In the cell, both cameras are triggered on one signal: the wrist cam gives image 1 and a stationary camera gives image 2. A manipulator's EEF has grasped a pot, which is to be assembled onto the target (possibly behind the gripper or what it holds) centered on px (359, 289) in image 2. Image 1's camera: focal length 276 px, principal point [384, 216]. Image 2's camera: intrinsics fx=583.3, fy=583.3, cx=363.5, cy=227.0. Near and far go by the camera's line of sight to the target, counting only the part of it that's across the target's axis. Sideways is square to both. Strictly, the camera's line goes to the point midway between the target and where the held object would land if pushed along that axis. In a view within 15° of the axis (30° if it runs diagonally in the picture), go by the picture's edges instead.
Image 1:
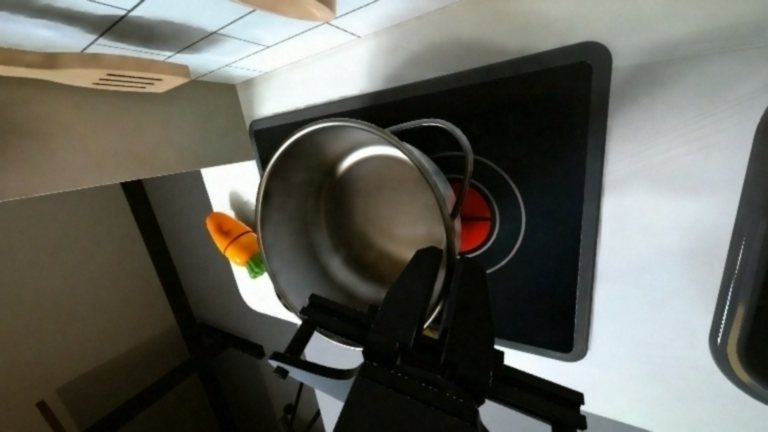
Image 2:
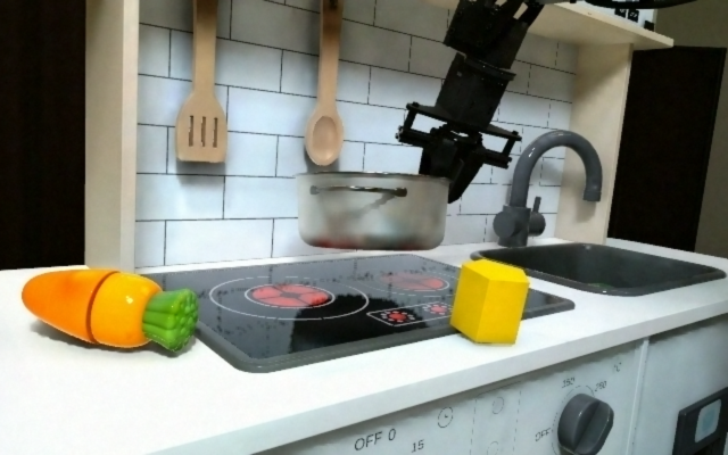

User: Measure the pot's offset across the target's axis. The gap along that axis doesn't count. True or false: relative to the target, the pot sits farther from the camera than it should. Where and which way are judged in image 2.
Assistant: True
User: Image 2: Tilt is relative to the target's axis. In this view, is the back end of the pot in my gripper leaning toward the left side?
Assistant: Yes
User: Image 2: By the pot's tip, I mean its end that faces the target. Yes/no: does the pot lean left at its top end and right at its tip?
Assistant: yes
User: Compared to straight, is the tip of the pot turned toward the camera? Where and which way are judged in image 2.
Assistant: Yes
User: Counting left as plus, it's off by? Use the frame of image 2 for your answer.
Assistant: -6 mm
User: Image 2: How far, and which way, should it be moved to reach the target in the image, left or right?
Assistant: 6 mm left
